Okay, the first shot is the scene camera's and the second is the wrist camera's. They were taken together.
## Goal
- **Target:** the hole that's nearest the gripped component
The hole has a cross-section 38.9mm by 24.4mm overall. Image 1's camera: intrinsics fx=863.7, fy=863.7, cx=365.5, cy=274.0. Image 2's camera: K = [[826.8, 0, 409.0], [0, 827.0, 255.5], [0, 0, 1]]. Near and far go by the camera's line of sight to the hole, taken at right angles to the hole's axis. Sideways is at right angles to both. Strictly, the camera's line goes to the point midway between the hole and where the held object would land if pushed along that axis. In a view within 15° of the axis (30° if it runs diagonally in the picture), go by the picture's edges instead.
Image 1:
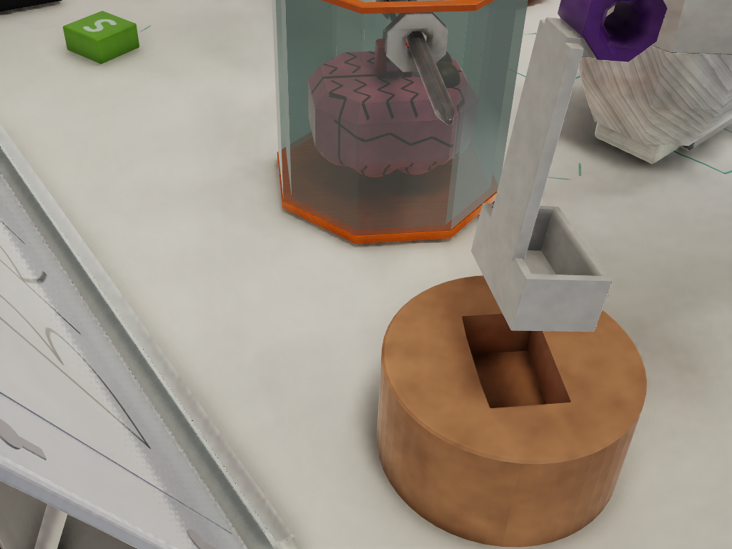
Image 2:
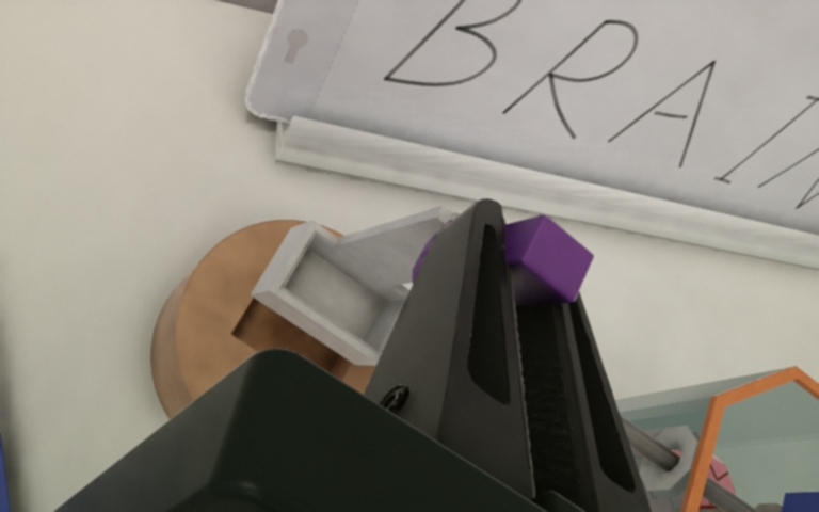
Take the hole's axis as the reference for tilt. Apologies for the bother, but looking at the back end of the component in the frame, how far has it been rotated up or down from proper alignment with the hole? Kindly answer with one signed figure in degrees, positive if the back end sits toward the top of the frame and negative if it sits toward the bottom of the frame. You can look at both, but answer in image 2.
-8.9°
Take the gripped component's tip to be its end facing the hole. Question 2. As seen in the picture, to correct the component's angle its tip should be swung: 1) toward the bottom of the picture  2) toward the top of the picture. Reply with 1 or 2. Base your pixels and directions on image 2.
1
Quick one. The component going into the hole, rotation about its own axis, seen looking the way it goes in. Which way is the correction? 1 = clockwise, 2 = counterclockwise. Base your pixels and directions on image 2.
1
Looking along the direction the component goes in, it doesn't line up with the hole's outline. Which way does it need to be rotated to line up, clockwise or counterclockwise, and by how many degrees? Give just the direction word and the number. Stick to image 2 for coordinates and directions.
clockwise 2.1
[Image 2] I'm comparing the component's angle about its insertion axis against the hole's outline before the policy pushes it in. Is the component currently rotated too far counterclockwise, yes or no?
Yes.
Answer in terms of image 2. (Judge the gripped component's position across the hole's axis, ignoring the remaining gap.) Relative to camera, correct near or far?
Far
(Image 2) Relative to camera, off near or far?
Near
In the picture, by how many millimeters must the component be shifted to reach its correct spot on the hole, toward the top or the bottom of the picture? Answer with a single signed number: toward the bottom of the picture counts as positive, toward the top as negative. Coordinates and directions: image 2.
+7 mm
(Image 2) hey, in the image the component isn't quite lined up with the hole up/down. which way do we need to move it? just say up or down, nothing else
down
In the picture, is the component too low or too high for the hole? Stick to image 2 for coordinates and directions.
It's too high in the picture.
